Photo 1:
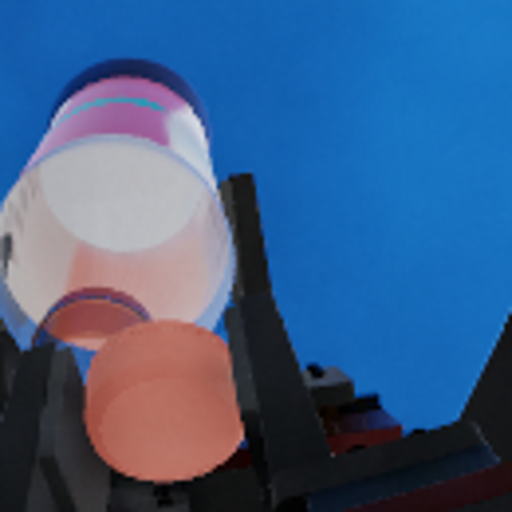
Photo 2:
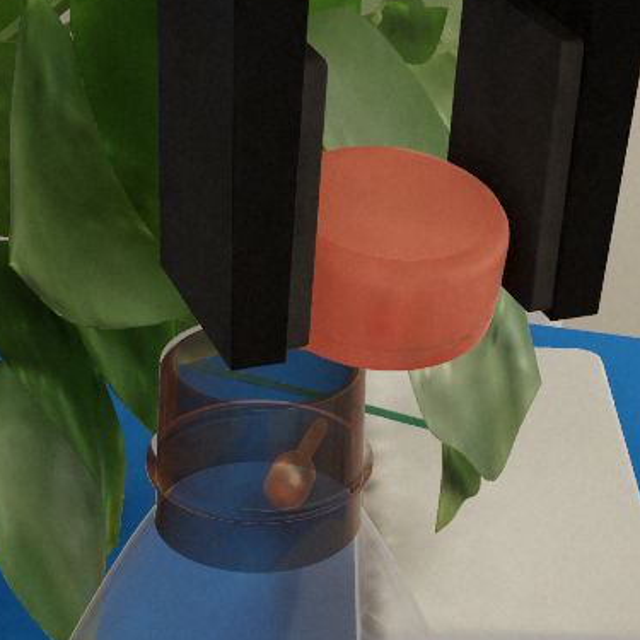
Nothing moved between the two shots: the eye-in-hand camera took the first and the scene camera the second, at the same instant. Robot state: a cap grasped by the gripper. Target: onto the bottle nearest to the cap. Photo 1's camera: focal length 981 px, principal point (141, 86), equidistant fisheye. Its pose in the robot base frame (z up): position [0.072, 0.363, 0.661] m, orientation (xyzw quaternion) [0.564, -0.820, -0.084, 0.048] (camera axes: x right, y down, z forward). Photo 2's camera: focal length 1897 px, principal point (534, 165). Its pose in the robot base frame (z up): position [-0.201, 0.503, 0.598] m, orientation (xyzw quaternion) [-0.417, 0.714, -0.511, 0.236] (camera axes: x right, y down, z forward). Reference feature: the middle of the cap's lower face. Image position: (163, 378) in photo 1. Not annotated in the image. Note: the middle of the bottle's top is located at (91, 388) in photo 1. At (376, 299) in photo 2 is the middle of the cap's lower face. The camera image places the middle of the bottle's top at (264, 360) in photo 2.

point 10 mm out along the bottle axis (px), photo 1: (88, 412)
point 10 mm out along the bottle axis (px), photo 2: (267, 287)
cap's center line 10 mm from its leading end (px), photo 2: (387, 235)
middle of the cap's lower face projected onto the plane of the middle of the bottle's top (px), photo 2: (374, 339)
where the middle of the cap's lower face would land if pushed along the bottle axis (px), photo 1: (163, 365)
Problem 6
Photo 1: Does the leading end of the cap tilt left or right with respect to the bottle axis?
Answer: left
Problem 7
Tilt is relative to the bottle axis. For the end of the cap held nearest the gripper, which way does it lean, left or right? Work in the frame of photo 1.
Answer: right
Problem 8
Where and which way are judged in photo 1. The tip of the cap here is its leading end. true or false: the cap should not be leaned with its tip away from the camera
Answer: false
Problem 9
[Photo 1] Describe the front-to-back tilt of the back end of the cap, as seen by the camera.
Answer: Leaning away from the camera
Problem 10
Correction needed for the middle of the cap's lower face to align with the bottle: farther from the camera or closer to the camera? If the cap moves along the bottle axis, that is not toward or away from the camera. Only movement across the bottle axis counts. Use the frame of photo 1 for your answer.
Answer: farther
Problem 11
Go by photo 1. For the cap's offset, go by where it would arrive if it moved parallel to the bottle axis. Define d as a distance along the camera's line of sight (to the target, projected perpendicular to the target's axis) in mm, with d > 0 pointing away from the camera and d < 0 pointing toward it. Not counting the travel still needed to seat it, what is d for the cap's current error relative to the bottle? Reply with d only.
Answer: -6
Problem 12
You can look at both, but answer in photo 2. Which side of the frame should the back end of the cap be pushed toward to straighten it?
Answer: Left
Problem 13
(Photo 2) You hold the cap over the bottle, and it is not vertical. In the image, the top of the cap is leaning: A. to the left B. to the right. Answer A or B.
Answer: B
